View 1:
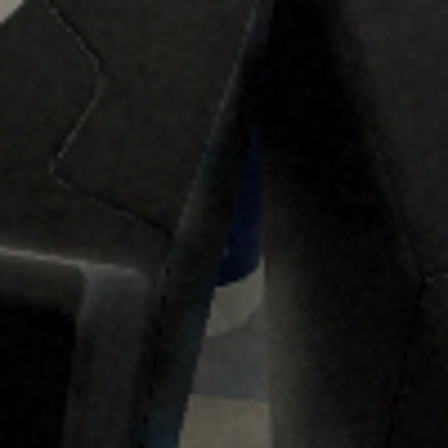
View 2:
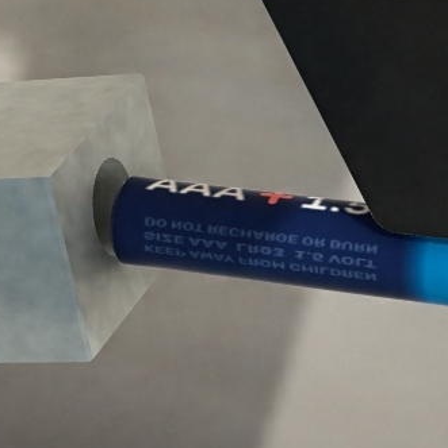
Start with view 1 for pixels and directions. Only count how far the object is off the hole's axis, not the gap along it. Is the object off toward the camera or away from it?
away
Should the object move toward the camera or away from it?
toward
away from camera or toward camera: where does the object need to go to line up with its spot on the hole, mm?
toward camera, 2 mm
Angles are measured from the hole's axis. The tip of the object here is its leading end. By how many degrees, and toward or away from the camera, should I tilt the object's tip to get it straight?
9 degrees, away from the camera.
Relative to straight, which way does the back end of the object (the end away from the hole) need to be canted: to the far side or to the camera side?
Camera side
